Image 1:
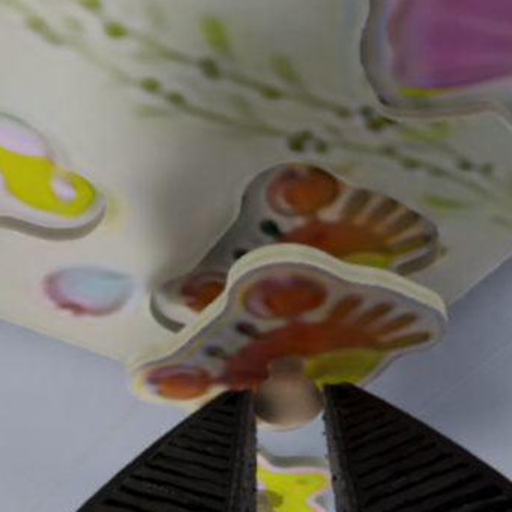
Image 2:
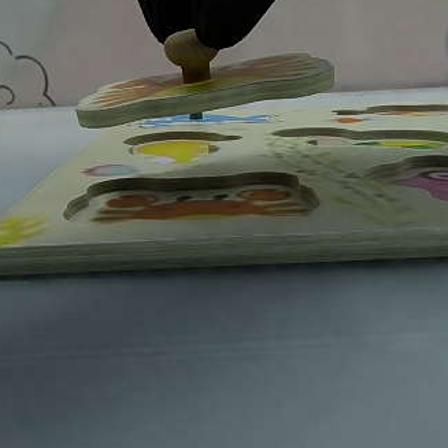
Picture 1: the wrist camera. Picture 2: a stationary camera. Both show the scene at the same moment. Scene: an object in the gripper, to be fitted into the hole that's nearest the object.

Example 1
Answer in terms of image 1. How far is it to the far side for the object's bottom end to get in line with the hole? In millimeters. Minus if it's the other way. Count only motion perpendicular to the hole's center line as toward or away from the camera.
7
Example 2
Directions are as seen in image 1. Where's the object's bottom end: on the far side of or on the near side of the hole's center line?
Near side
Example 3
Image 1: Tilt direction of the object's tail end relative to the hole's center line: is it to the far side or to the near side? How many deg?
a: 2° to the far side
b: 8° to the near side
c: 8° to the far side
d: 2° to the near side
c
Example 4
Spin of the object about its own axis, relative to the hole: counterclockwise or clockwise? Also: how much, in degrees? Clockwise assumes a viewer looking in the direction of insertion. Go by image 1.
0°
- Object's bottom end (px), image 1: (278, 343)
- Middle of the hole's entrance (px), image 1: (289, 279)
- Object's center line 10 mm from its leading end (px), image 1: (280, 389)
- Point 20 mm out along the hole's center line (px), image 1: (294, 353)
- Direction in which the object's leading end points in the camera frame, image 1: [-0.05, -0.85, 0.52]
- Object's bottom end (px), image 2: (204, 94)
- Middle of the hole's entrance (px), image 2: (191, 194)
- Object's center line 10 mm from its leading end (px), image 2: (197, 51)
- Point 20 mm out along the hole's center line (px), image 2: (187, 111)
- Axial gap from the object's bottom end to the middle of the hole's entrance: 23 mm
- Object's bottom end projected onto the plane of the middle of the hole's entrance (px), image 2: (208, 186)
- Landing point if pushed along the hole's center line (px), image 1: (274, 256)
